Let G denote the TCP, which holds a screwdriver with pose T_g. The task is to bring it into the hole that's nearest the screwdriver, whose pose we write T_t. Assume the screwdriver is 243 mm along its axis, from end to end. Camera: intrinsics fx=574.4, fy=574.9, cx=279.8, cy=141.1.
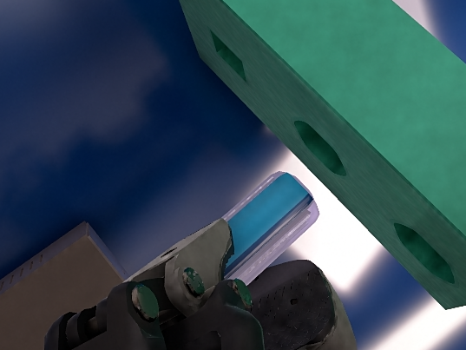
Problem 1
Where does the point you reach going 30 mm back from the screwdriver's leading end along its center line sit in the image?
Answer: [239, 246]
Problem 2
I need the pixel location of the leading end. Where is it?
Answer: [302, 189]
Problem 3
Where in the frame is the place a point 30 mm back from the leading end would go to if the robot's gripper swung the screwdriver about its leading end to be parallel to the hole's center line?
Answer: [239, 246]
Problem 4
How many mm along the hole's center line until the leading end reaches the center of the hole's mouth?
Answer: 16.9 mm
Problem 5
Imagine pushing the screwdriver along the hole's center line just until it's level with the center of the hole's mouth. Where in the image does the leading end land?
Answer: [337, 158]
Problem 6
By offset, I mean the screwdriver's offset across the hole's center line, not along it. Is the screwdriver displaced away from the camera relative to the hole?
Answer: No
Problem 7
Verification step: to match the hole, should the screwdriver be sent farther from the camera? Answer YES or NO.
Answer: YES
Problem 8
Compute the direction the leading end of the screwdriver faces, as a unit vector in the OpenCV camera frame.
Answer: [0.73, -0.63, 0.27]
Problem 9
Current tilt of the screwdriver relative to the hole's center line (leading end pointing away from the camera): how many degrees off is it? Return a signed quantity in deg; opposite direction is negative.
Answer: 4
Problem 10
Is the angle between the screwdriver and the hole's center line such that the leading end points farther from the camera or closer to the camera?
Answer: farther
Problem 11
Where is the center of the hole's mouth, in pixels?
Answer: [319, 148]
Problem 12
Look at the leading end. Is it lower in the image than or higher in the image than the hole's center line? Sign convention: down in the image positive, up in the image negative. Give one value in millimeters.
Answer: 7.0
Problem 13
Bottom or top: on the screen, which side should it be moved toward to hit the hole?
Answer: top
